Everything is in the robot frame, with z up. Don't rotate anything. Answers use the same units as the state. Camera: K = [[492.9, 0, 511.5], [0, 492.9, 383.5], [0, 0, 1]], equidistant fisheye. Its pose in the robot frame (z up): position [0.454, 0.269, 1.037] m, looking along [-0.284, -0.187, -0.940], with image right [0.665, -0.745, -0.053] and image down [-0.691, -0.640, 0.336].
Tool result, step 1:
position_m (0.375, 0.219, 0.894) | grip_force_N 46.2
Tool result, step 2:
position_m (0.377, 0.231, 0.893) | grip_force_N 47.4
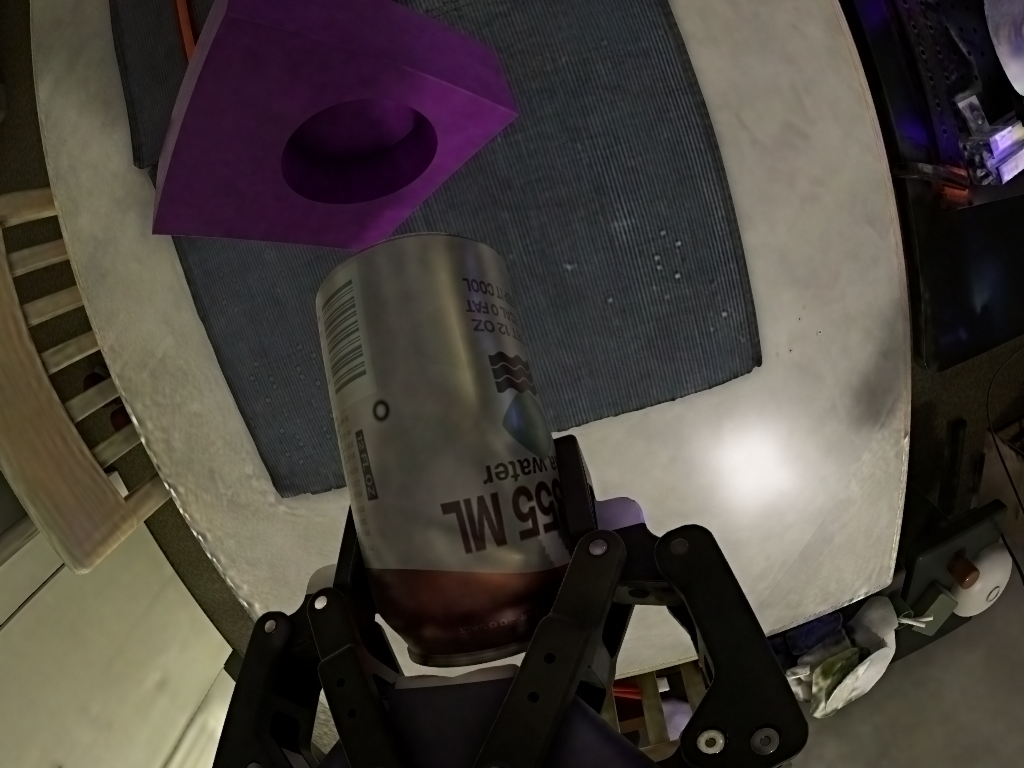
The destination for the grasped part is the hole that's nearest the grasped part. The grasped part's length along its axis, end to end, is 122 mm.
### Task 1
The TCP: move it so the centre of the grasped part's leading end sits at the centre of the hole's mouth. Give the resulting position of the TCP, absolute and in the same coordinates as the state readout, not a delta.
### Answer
(0.391, 0.289, 0.846)
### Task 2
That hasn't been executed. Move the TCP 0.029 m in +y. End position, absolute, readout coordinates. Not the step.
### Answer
(0.377, 0.260, 0.893)
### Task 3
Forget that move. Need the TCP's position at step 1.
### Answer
(0.375, 0.219, 0.894)
